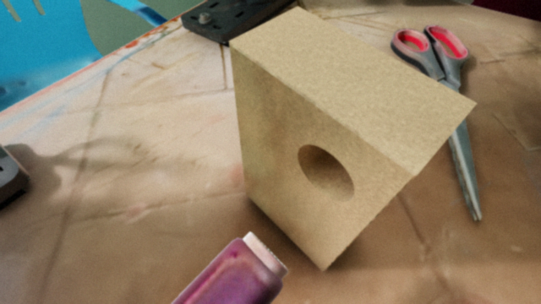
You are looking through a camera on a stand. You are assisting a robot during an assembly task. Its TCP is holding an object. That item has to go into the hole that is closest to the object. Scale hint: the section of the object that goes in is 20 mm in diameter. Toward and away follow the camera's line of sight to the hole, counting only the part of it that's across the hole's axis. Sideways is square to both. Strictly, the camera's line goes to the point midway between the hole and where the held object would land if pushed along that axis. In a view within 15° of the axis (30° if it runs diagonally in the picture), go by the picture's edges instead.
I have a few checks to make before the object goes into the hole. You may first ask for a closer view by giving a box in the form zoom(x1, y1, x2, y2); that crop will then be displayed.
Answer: zoom(200, 34, 470, 304)
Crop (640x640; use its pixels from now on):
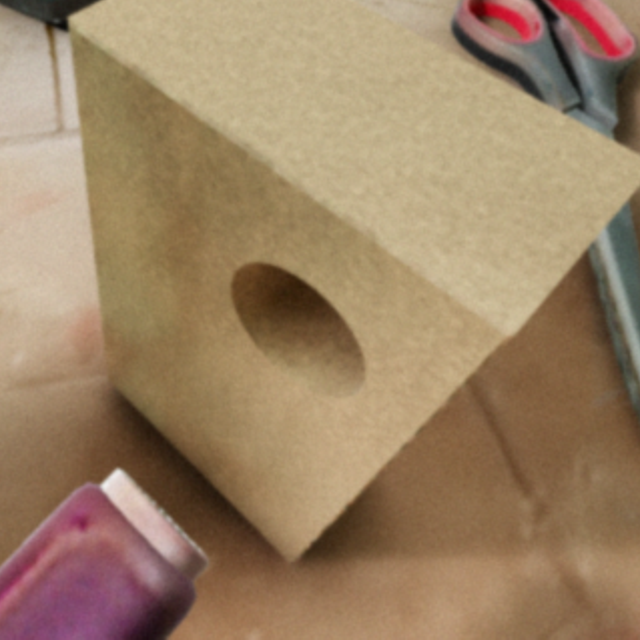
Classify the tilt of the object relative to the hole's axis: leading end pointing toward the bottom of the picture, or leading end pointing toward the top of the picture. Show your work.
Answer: Leading end at (164, 513)
10 mm back along its center line: (107, 575)
If it were straight, that would be at (103, 572)
The difference has a component of 5.0 px toward the bottom of the picture
At about 8.55 px/mm, that's 5.0 / 8.55 = 0.6 mm
Its back end leans asin(0.6 / 10) = 3° that way, so its leading end points toward the top of the picture
Answer: up
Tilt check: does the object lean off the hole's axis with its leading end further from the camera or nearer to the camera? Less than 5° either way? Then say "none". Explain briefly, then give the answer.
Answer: If it were straight, the object would be seen about 79° from end-on
It's seen about 91° from end-on
Its back end leans 91 - 79 = 12° further from the camera, so its leading end points nearer to the camera
Answer: nearer
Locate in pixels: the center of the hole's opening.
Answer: (293, 331)
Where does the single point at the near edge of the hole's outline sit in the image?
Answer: (325, 297)
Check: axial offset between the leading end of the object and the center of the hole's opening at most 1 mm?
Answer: no
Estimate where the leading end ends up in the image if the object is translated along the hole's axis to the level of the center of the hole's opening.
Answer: (316, 363)
